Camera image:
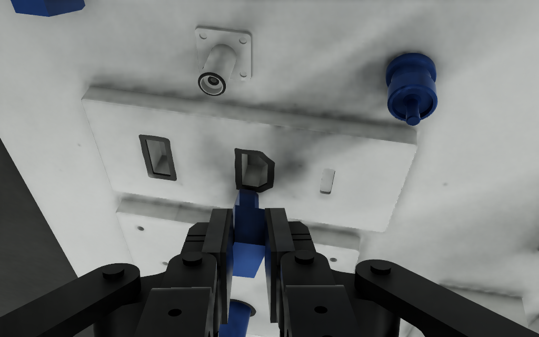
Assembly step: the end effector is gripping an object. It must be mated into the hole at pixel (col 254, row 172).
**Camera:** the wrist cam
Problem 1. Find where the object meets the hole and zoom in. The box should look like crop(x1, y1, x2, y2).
crop(170, 130, 340, 300)
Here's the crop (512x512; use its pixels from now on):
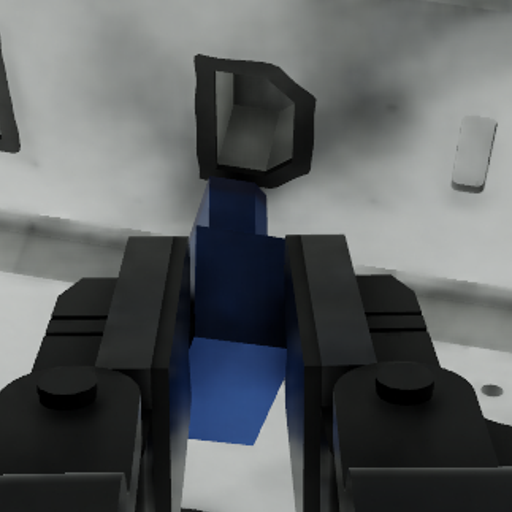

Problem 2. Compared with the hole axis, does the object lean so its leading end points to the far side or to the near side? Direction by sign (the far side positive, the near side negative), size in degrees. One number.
4

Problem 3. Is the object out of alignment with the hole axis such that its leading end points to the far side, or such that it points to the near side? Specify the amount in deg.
far side, 4 degrees

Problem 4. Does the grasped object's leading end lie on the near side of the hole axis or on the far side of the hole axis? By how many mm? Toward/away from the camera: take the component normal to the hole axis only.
far side, 15.7 mm

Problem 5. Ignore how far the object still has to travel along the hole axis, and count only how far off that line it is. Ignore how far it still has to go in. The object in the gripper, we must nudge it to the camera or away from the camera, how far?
To the camera, 15.7 mm.

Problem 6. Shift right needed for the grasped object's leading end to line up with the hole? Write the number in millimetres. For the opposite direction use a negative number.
0.5

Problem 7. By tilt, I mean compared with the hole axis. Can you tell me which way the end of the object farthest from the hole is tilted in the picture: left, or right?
Right

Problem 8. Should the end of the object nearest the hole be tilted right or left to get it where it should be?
right
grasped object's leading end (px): [225, 221]
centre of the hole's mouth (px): [253, 128]
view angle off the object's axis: 50 degrees
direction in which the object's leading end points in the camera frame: [-0.04, -0.71, 0.70]
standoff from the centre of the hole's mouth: 3.4 mm
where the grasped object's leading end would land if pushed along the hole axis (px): [230, 201]
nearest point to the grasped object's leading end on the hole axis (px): [248, 148]
